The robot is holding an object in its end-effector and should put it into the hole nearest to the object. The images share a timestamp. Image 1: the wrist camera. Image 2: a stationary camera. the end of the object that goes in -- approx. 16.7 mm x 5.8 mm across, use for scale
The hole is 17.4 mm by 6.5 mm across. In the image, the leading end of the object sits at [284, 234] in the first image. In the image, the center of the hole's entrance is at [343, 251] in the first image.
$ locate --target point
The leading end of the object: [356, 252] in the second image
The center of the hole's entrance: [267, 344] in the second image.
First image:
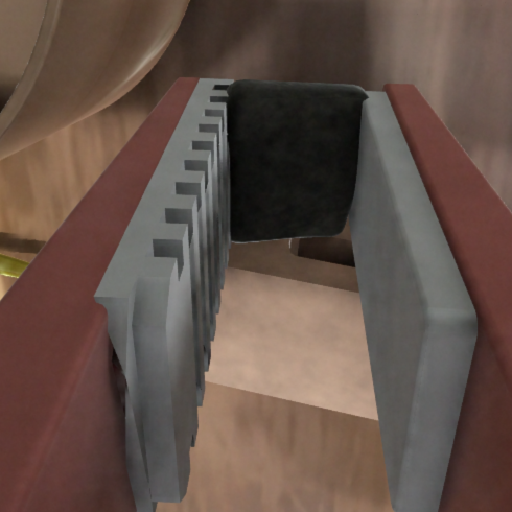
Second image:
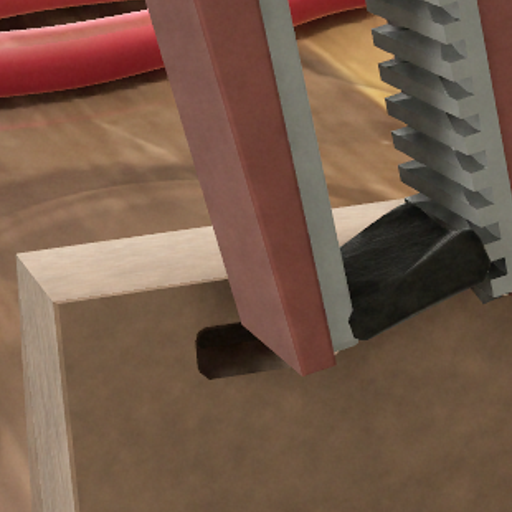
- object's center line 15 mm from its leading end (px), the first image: [297, 135]
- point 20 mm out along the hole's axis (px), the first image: [364, 140]
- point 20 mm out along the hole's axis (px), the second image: [318, 391]
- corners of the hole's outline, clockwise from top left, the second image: [194, 329], [336, 307], [339, 359], [198, 381]
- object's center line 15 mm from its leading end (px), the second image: [398, 280]
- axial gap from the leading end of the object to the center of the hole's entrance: 10.8 mm
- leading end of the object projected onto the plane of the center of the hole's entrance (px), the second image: [327, 232]
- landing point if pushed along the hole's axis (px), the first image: [277, 295]

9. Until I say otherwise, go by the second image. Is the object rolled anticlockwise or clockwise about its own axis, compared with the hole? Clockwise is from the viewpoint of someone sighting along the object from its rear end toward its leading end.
anticlockwise

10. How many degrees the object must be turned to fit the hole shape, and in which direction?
20° clockwise

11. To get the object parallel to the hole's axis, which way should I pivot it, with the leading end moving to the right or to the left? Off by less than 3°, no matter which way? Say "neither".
neither

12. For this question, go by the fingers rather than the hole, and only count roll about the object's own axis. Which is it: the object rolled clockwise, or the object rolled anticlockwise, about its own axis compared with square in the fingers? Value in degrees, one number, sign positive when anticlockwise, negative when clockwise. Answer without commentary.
11

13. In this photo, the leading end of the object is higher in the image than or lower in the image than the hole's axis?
higher

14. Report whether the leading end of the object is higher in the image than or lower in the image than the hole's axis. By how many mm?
13.3 mm higher

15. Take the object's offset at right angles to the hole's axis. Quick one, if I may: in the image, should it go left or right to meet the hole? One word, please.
left

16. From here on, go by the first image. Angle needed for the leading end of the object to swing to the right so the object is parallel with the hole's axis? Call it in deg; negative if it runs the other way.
1
